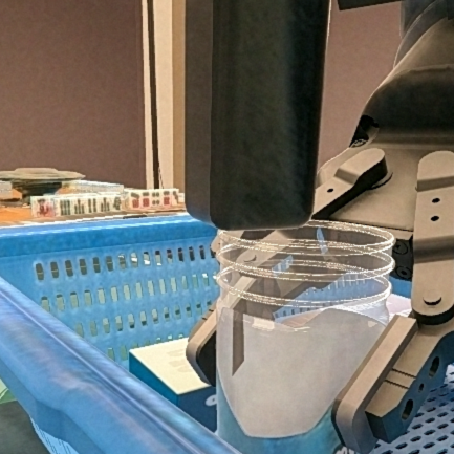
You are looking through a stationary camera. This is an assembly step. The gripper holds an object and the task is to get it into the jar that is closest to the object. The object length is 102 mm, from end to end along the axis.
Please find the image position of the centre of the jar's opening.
(304, 231)
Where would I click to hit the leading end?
(245, 223)
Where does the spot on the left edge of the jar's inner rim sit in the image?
(223, 229)
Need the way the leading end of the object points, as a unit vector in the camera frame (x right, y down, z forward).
[-0.02, 0.94, 0.34]
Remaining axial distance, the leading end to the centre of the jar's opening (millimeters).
2 mm
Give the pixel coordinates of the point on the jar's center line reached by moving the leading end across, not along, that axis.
(305, 224)
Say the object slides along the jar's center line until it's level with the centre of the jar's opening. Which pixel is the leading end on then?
(244, 231)
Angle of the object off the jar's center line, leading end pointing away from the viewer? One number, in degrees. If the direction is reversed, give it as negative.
0
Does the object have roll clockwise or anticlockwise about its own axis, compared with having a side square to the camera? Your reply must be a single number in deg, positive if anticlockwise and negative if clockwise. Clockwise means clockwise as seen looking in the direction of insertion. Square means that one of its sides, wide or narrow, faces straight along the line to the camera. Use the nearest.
23
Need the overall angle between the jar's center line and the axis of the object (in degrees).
0°
